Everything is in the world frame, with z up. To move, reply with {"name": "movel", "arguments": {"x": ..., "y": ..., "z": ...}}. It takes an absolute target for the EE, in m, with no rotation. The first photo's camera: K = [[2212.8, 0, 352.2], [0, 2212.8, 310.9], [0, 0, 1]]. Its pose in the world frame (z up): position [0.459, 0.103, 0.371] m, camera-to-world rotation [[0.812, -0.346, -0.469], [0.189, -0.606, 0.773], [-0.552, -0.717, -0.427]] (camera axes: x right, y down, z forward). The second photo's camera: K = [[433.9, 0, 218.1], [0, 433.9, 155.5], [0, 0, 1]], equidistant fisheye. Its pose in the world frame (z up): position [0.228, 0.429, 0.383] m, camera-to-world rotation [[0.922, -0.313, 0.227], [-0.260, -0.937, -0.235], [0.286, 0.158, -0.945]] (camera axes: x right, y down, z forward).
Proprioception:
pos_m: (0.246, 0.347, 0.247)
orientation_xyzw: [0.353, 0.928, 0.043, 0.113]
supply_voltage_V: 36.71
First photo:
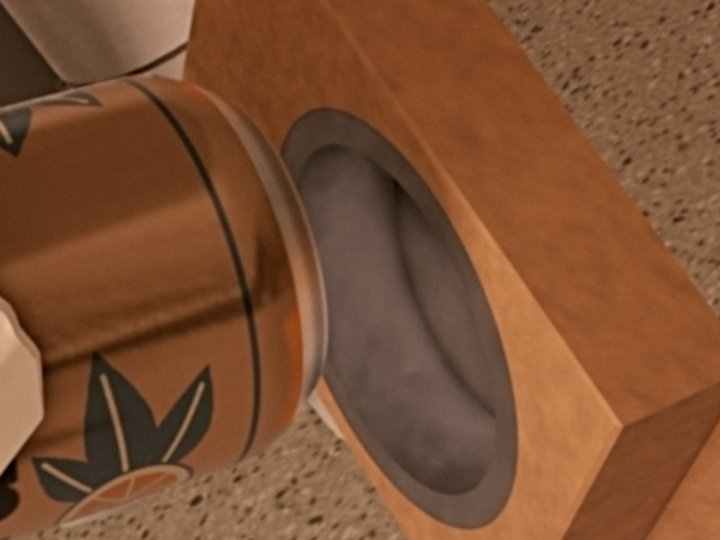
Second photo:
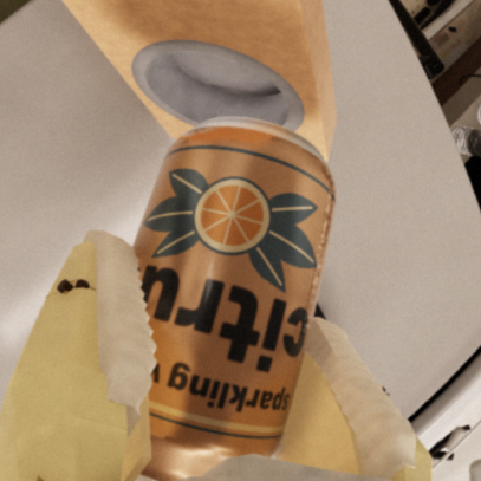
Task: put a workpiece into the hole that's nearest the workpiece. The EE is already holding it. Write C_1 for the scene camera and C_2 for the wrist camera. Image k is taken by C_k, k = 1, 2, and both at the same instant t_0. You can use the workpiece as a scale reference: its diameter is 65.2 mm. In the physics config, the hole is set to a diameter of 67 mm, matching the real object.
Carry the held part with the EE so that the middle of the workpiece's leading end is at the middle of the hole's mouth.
{"name": "movel", "arguments": {"x": 0.246, "y": 0.369, "z": 0.212}}
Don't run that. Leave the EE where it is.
{"name": "movel", "arguments": {"x": 0.246, "y": 0.347, "z": 0.247}}
